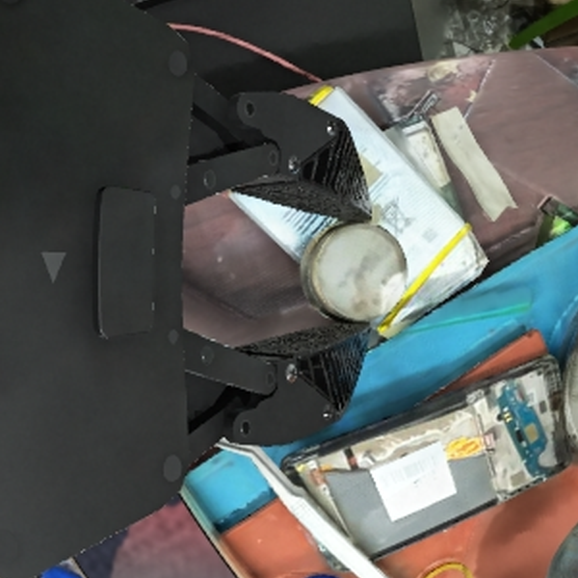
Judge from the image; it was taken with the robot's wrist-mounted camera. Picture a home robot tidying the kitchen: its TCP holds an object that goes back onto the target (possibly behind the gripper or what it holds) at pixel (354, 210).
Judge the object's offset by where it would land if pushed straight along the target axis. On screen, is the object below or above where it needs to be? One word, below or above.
below
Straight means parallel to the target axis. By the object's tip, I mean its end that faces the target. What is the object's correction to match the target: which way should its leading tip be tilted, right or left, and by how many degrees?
Right, 8 degrees
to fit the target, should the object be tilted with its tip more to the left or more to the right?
right
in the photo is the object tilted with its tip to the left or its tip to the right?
left
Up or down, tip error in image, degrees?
Down 8°
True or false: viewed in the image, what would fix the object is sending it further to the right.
True
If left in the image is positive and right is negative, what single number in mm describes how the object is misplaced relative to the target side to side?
+6 mm
